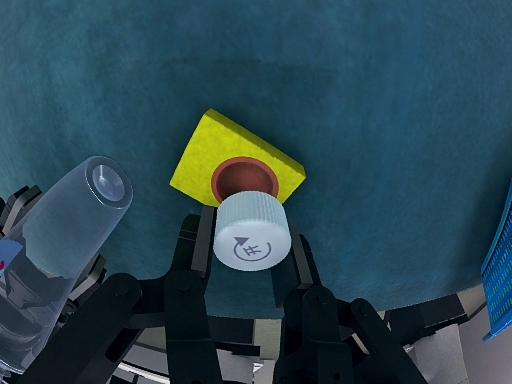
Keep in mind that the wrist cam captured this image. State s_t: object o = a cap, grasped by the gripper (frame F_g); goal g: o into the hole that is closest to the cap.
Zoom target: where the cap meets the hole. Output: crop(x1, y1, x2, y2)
crop(190, 110, 360, 280)
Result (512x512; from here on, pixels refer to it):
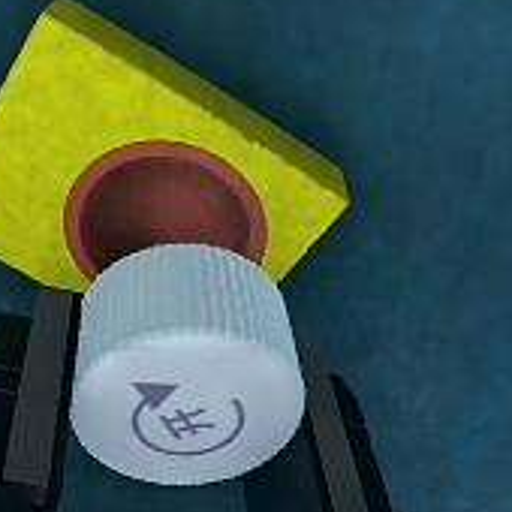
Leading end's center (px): (181, 328)
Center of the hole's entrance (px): (163, 234)
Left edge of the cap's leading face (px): (76, 318)
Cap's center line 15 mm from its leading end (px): (186, 402)
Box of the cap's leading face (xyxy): [76, 241, 285, 398]
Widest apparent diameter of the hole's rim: 172 px
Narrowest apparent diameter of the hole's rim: 144 px
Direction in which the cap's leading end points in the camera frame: [-0.06, -0.57, 0.82]
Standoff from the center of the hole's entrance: 29 mm
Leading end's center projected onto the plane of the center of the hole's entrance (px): (195, 225)

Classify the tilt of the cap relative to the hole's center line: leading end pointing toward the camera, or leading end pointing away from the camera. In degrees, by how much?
Toward, 0.3 degrees

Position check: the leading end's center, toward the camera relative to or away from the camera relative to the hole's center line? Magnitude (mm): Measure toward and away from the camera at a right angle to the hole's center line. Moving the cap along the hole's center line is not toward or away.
Toward, 3 mm

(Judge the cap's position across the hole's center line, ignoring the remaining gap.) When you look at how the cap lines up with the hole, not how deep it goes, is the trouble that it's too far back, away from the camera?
No
